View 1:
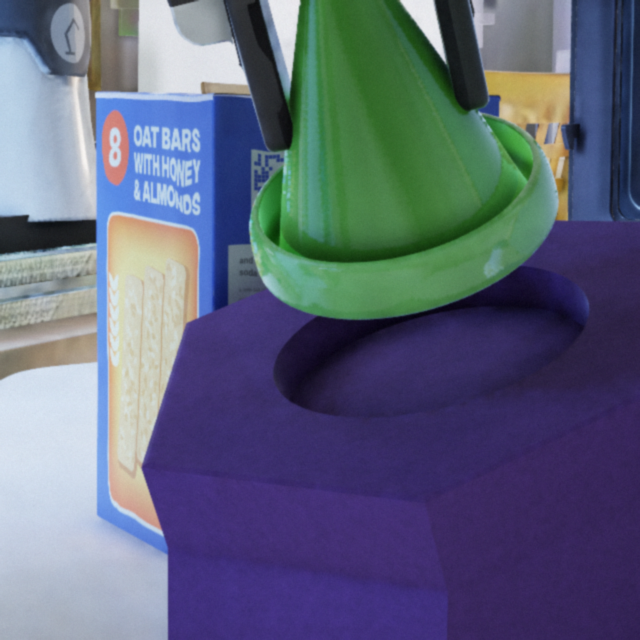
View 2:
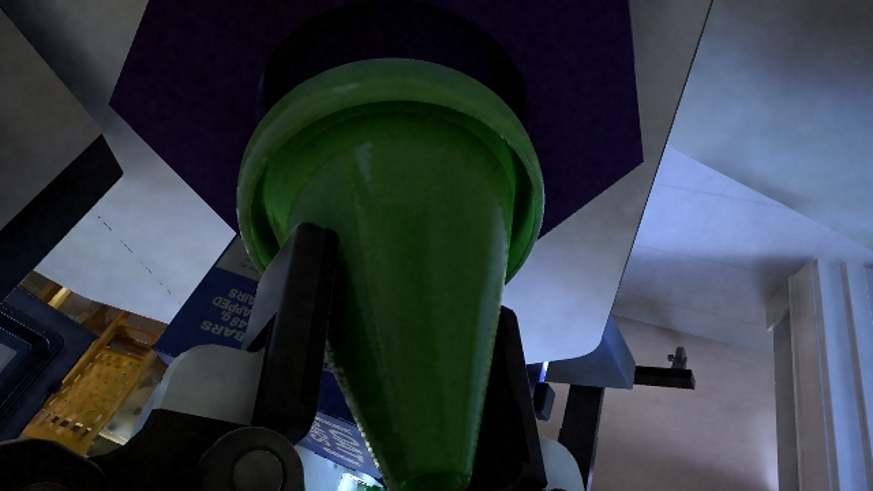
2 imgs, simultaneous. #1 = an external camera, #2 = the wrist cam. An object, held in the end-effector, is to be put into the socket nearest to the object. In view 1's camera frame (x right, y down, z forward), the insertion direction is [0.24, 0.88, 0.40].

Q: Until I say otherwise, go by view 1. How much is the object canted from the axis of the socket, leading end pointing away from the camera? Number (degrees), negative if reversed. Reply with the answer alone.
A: 9.4
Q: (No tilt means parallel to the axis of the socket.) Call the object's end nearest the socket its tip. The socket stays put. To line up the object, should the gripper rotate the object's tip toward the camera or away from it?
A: Rotate the tip 9.4° toward the camera.
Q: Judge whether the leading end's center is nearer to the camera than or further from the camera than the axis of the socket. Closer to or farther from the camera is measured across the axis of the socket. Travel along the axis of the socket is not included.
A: nearer
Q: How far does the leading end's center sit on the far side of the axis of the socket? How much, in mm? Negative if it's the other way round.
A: -1.0
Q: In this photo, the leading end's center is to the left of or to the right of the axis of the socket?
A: right
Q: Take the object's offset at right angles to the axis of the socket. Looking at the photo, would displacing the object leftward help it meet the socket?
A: Yes
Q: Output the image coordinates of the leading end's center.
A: (407, 231)
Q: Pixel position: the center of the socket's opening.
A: (429, 336)
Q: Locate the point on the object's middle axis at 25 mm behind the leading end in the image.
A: (382, 138)
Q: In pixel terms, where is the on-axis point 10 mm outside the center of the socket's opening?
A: (419, 298)
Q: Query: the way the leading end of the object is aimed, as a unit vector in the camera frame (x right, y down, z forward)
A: [0.25, 0.80, 0.54]
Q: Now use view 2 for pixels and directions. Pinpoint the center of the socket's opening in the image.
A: (396, 136)
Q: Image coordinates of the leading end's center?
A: (393, 199)
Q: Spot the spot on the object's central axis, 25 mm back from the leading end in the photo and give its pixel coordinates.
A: (403, 268)
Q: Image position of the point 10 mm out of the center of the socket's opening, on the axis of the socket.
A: (395, 159)
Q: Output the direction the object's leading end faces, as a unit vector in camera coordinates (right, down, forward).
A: [-0.14, -0.64, 0.75]
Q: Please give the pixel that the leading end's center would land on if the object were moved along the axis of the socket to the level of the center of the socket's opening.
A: (394, 132)
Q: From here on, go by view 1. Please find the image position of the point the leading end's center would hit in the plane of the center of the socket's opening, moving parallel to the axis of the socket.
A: (433, 336)
